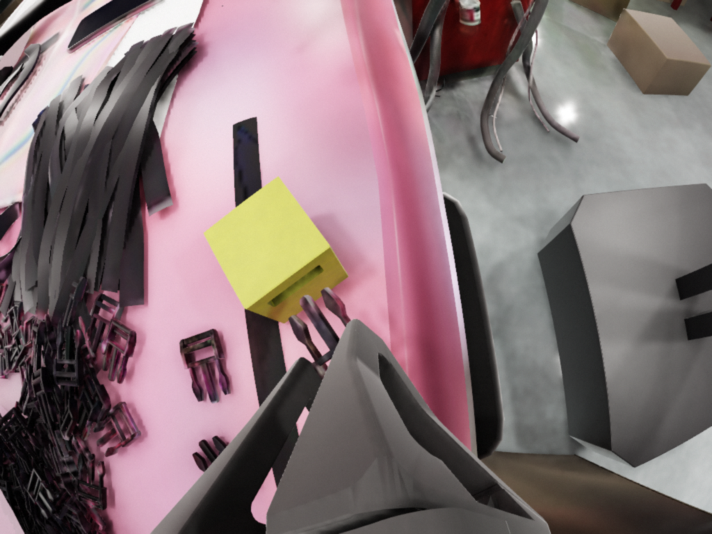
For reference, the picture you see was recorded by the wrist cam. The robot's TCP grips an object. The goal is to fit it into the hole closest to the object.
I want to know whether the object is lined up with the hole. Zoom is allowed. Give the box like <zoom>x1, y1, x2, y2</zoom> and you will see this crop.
<zoom>200, 230, 360, 390</zoom>
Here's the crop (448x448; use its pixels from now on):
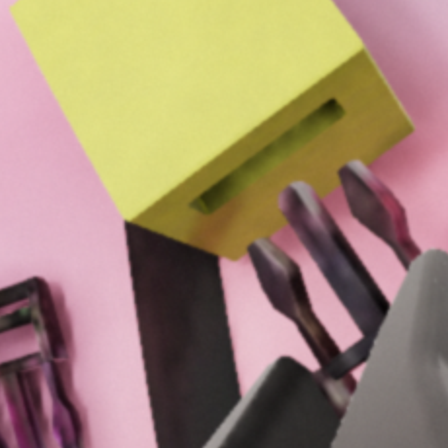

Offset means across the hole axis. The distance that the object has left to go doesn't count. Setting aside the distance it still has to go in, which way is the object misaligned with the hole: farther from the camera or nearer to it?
Nearer

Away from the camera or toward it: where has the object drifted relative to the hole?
Toward it

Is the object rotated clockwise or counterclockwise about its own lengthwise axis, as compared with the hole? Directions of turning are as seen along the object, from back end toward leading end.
Counterclockwise

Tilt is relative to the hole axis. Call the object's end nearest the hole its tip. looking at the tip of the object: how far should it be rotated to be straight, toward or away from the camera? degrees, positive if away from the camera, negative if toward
+4°

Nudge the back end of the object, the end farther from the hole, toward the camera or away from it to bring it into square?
Toward the camera

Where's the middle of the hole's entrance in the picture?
(268, 158)

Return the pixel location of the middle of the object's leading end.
(289, 188)

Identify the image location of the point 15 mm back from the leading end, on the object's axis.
(356, 289)

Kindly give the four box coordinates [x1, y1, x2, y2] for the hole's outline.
[185, 96, 347, 216]

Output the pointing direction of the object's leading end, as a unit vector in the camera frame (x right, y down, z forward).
[-0.56, -0.79, 0.24]

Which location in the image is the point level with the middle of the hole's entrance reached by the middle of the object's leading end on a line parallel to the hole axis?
(249, 127)
